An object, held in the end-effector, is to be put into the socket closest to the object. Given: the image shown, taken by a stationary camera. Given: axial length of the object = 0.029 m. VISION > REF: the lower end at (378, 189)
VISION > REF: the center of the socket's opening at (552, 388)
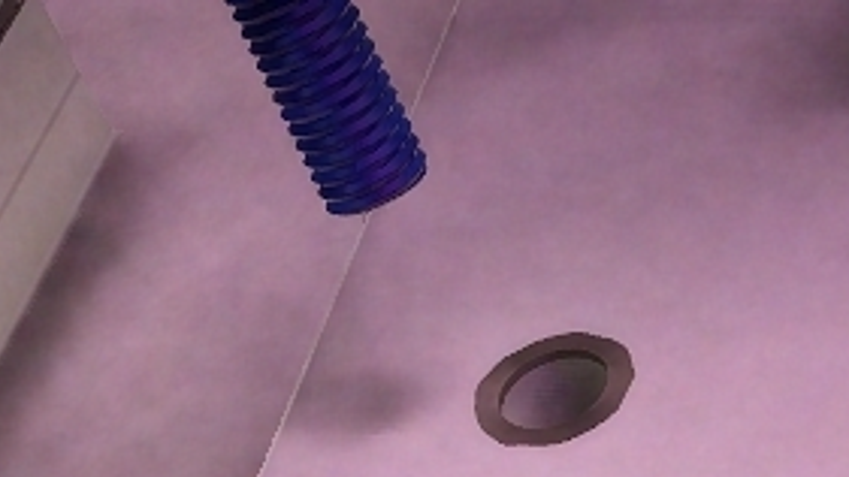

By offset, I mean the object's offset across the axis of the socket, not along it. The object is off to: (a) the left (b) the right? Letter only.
a

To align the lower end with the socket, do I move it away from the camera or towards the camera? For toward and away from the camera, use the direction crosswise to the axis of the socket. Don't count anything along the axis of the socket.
Towards

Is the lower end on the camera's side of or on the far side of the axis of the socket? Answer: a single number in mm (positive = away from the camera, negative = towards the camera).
4.0

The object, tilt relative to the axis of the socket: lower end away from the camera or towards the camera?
Towards

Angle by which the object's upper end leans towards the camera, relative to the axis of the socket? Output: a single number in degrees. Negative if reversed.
-13

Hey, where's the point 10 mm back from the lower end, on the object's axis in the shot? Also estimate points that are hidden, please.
(324, 67)

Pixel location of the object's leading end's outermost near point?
(385, 208)

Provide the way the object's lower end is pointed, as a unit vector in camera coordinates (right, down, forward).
[0.42, 0.77, 0.48]

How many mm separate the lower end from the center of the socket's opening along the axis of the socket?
20.4 mm

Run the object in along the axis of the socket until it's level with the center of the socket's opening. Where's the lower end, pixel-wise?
(467, 390)
